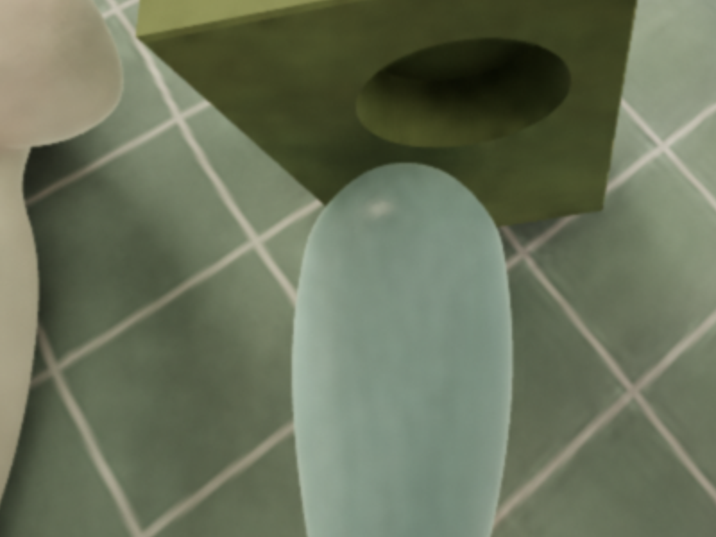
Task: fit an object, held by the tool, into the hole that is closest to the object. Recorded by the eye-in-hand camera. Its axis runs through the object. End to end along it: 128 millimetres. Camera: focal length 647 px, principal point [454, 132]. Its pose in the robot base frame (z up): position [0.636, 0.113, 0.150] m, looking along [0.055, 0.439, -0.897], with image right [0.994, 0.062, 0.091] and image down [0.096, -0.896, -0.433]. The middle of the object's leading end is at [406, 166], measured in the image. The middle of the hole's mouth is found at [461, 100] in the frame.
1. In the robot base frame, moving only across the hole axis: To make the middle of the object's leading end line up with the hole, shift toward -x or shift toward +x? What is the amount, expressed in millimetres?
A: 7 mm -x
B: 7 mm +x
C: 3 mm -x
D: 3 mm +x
B
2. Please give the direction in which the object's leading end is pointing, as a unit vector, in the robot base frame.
[-0.07, 0.99, 0.10]
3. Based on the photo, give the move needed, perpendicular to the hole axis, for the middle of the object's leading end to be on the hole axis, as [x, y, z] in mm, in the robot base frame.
[7.5, 1.3, 15.1]
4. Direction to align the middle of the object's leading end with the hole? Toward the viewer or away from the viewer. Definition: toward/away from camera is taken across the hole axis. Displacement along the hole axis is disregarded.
Toward
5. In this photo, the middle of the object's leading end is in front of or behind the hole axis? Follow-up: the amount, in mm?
14 mm behind
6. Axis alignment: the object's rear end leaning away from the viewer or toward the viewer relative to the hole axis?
Away
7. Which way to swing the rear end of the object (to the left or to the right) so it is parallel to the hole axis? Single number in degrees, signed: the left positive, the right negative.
-6.7
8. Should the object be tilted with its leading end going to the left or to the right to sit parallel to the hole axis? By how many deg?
6.7° left
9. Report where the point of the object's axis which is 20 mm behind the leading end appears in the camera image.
[403, 297]
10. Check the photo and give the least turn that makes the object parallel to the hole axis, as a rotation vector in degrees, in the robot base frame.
[-6, -1, 6]
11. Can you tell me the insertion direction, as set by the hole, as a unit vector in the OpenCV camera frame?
[-0.11, -0.90, 0.42]
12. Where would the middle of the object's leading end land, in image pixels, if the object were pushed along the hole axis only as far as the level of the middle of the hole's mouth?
[405, 148]
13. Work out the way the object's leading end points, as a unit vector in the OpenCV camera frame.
[0.00, -0.94, 0.34]
